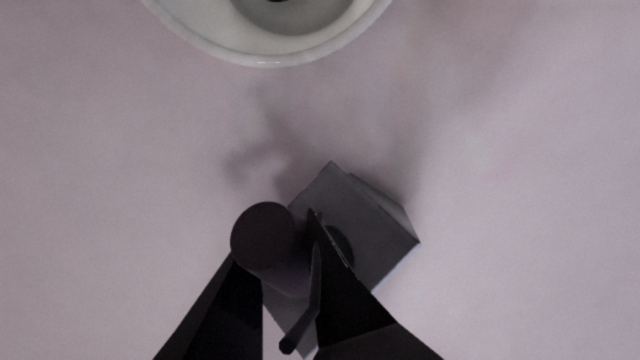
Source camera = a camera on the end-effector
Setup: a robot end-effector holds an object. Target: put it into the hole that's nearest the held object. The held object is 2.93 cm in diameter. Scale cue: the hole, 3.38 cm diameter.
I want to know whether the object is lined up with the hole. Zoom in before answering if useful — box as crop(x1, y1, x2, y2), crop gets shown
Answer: crop(240, 160, 420, 340)
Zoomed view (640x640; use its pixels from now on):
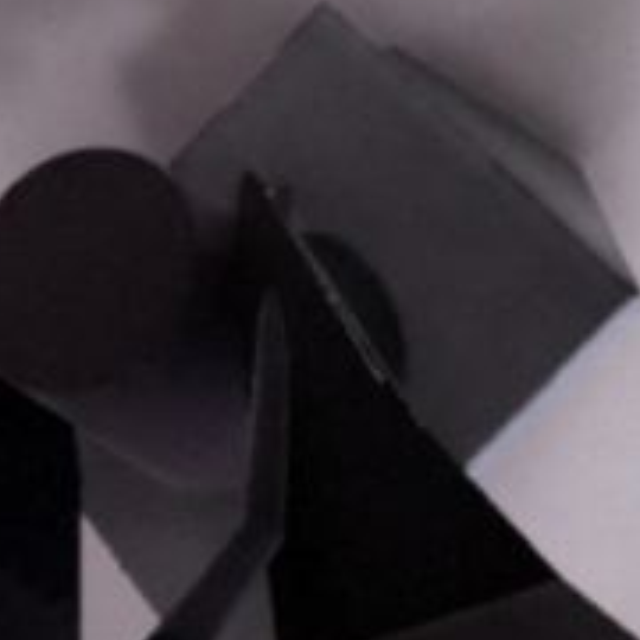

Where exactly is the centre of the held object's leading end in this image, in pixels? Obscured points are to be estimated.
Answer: (217, 350)

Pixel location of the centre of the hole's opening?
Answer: (265, 362)

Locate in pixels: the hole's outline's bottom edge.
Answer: (271, 514)

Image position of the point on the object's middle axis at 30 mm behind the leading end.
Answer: (99, 279)

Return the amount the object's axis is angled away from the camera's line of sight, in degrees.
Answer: 24°

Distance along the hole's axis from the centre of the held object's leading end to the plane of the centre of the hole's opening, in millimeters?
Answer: 10 mm

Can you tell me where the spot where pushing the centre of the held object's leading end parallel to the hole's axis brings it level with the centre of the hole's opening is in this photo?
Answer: (248, 349)

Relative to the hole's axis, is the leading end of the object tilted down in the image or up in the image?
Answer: Down

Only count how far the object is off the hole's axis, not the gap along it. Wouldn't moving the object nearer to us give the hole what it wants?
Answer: Yes

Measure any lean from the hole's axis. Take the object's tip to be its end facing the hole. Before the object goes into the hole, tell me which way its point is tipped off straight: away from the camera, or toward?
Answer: Away

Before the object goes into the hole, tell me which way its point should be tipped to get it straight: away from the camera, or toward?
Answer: Toward

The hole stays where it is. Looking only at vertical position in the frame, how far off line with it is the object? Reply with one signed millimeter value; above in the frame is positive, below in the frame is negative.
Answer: +2 mm
